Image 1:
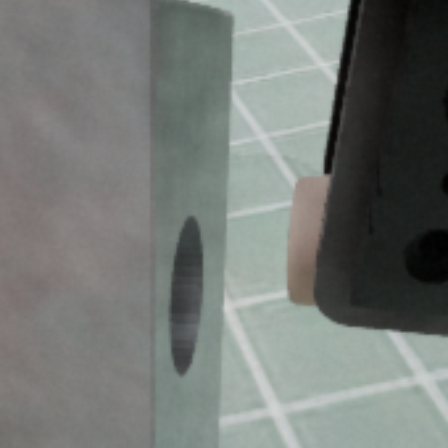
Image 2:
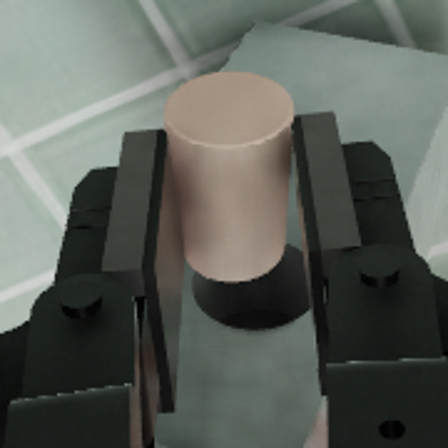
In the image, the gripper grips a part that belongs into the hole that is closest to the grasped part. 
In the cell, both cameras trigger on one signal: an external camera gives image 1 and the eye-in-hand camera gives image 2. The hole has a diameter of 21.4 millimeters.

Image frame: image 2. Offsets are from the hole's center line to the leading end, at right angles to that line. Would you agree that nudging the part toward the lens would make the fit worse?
Yes

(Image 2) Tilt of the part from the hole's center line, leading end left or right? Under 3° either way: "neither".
neither
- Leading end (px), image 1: (294, 241)
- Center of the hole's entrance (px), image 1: (187, 297)
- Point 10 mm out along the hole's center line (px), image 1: (260, 300)
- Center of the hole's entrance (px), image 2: (256, 282)
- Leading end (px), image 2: (234, 247)
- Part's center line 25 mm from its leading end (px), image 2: (229, 117)
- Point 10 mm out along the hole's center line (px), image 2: (255, 235)
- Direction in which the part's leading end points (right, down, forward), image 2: [0.01, 0.89, 0.46]
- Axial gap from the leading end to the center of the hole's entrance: 0.014 m
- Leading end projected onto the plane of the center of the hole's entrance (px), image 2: (236, 314)
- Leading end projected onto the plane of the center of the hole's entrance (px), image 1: (189, 238)
